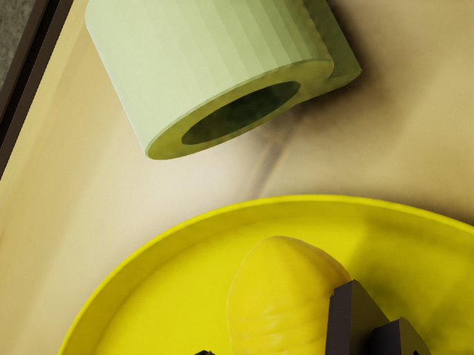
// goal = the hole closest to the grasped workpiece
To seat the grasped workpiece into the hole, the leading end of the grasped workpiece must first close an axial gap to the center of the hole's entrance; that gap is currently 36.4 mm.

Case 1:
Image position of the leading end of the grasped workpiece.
[268, 237]
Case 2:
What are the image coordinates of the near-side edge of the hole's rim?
[236, 99]
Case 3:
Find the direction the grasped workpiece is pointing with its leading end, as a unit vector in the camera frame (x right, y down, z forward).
[-0.32, -0.95, 0.08]
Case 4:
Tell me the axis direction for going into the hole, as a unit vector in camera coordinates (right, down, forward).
[-0.43, -0.90, 0.11]
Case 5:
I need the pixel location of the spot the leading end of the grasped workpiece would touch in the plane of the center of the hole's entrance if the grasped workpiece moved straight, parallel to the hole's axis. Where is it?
[213, 121]
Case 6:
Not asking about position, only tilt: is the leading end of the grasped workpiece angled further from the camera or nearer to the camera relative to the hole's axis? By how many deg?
2° nearer
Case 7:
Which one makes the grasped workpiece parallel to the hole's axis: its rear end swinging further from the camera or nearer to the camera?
nearer
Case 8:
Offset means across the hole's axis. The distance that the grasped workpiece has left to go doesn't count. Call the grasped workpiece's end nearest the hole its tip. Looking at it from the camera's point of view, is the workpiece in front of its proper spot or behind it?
front
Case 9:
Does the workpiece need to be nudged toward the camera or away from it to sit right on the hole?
Away from it
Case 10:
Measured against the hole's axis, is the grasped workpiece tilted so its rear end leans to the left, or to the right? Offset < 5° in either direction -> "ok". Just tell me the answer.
left
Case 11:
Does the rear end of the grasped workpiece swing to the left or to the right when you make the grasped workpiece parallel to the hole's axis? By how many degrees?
7° right
